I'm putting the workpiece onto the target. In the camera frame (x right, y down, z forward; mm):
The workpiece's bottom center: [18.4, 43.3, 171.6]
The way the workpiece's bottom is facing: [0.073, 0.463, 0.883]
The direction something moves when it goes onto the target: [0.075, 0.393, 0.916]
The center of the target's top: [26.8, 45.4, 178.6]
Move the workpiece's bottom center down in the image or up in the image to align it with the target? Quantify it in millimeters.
up, 0.9 mm
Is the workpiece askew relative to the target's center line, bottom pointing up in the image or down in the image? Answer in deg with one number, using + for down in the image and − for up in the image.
4
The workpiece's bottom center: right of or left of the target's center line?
left
